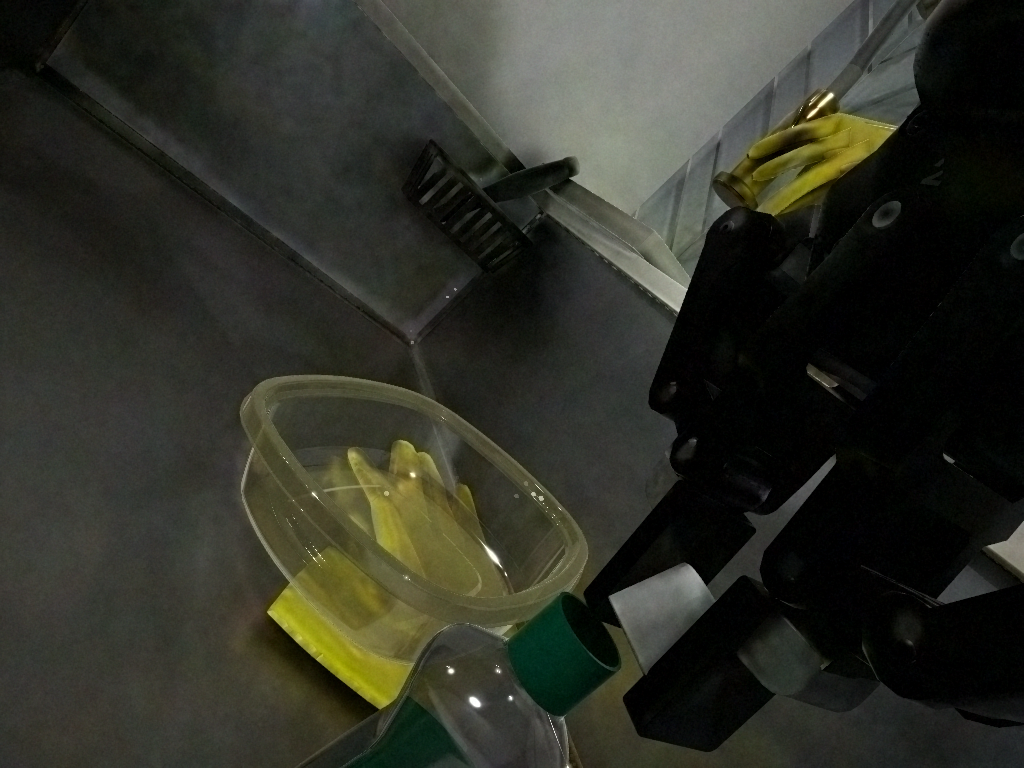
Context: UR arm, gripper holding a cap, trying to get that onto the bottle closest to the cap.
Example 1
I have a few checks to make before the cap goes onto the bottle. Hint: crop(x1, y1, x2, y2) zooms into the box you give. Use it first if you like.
crop(450, 438, 780, 768)
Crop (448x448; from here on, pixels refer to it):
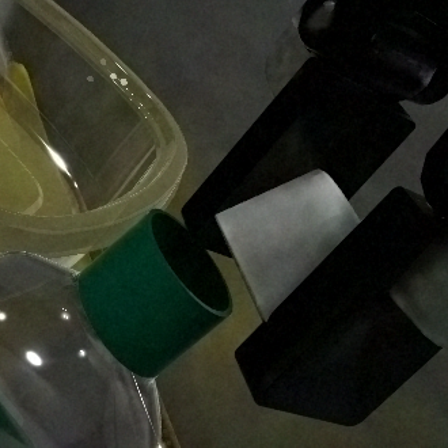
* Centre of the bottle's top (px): [190, 260]
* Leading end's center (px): [247, 287]
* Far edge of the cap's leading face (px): [243, 280]
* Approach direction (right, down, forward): [-0.70, 0.69, 0.17]
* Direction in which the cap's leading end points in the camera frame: [-0.91, 0.41, -0.02]
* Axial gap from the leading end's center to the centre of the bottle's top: 6.5 mm
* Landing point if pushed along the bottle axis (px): [217, 312]
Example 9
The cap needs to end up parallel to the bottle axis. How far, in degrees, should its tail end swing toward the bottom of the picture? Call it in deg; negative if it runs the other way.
-14.0
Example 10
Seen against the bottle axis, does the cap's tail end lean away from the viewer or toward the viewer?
Away
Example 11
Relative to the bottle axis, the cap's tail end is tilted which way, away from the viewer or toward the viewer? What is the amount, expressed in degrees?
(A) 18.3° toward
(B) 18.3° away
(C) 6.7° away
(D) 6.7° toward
B
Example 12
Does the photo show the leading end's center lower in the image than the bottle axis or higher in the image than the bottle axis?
Lower
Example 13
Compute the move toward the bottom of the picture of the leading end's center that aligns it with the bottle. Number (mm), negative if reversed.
-8.5
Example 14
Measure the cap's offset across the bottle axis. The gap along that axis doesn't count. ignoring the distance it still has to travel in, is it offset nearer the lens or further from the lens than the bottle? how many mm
nearer the lens, 4.5 mm
